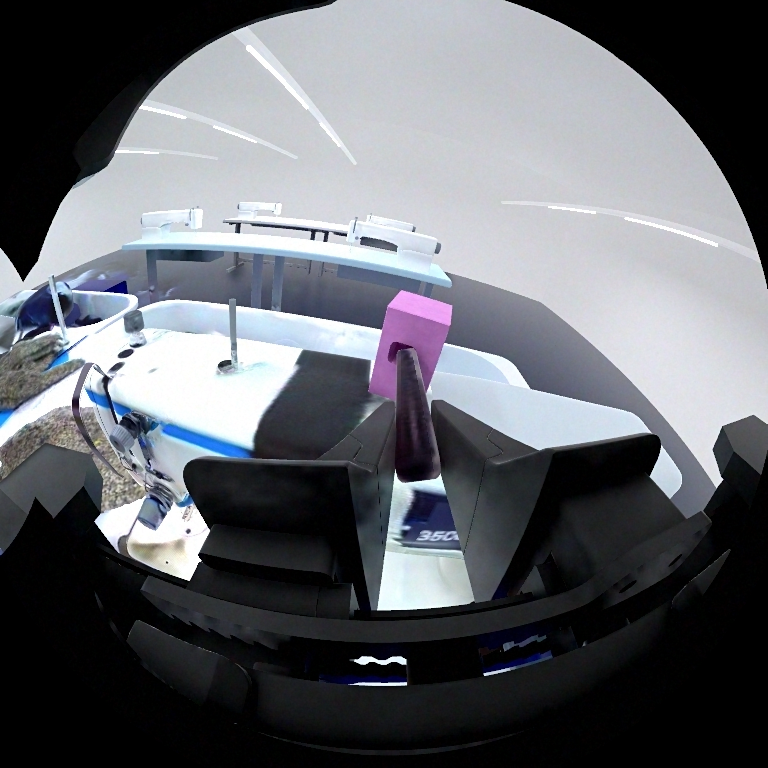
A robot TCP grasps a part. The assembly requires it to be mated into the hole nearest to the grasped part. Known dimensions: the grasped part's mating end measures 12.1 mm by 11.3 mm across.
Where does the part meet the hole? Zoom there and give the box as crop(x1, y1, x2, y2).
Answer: crop(350, 300, 450, 400)
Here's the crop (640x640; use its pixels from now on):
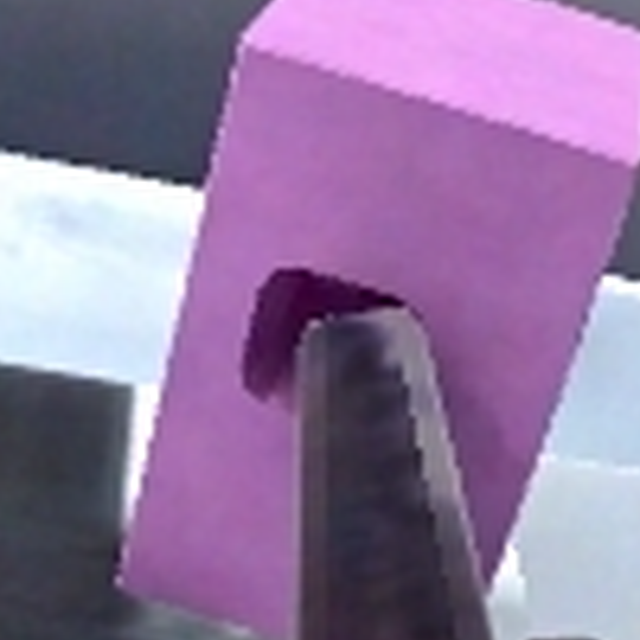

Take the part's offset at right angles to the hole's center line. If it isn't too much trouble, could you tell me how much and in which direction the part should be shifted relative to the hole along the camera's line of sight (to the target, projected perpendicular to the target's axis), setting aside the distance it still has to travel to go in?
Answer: 2.2 mm away from the camera

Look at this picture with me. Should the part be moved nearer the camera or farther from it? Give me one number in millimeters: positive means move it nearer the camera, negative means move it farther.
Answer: -2.2 mm

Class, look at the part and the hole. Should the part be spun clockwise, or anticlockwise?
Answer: clockwise

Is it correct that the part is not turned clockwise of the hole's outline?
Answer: Yes

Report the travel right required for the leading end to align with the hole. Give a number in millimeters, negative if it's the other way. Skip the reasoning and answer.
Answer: -3.2

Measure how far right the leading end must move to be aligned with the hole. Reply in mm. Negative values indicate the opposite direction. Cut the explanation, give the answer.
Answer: -3.2

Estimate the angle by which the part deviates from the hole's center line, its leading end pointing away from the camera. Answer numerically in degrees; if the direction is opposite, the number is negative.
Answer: 5

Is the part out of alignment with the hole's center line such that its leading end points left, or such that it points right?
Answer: Left

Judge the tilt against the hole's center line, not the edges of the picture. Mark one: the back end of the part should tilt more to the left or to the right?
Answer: left

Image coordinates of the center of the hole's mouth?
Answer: (330, 352)

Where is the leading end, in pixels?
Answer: (365, 360)

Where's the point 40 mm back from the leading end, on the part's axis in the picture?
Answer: (390, 602)

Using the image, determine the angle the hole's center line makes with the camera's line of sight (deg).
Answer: 27°

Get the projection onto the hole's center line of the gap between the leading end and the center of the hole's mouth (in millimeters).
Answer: 2.9 mm

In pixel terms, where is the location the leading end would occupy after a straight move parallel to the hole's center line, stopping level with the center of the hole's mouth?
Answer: (371, 346)
